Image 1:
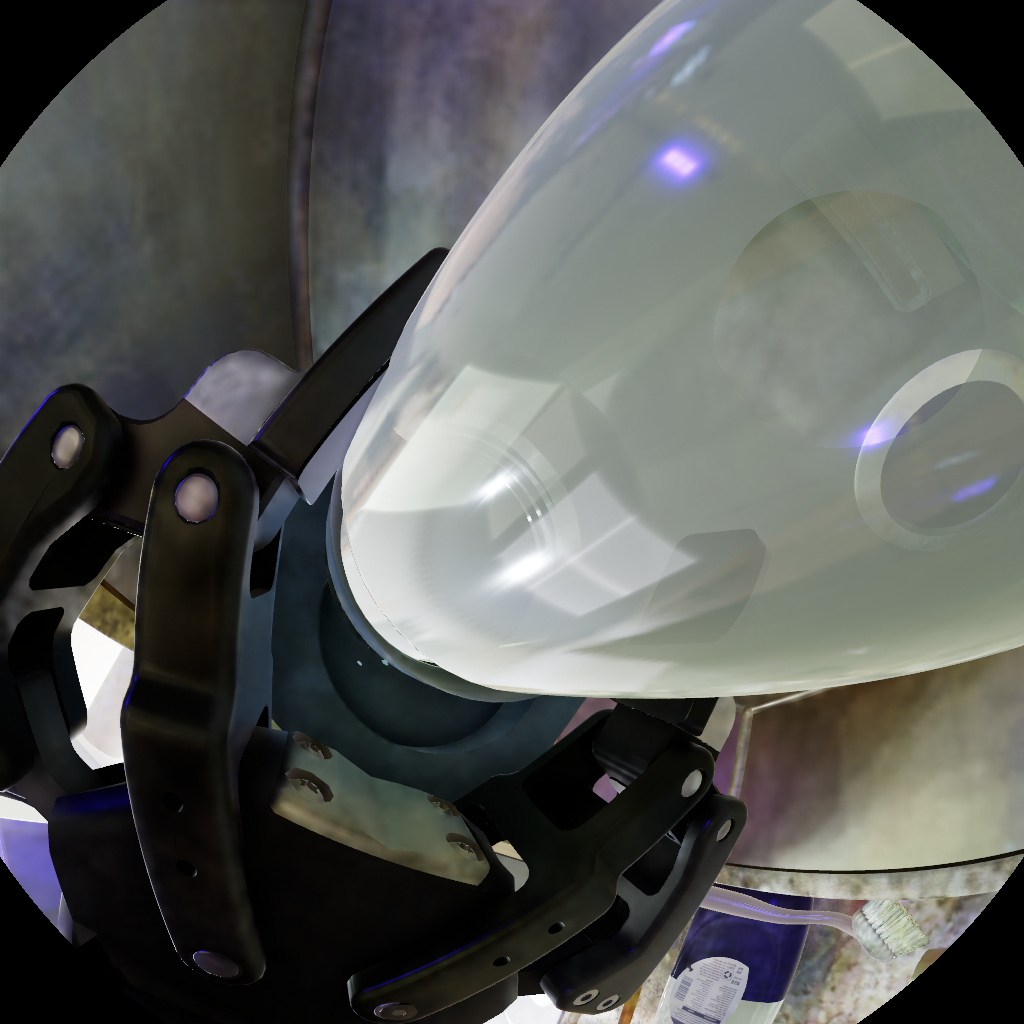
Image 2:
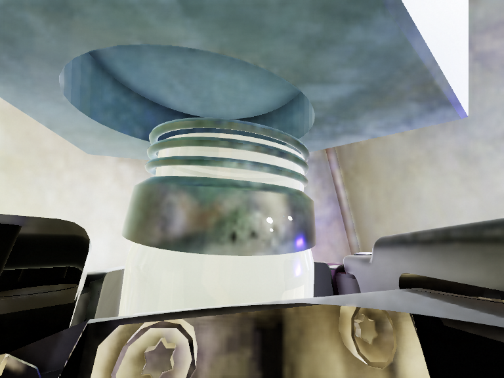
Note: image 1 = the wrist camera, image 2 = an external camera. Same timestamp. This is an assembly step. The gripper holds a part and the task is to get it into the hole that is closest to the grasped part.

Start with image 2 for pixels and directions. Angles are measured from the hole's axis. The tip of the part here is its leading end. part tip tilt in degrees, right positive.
4
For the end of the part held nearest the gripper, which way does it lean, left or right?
left
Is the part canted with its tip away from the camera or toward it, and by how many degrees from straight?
Tip away from the camera, 4°
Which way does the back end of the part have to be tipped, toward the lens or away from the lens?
Away from the lens
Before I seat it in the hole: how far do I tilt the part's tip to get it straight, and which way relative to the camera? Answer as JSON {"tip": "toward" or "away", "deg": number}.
{"tip": "toward", "deg": 4}
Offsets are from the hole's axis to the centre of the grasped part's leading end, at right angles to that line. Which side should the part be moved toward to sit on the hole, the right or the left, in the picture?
left
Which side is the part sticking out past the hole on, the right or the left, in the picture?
right
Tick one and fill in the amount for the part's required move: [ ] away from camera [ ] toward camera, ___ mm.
Toward camera, 15 mm
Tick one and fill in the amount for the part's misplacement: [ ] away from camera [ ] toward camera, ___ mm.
Away from camera, 15 mm
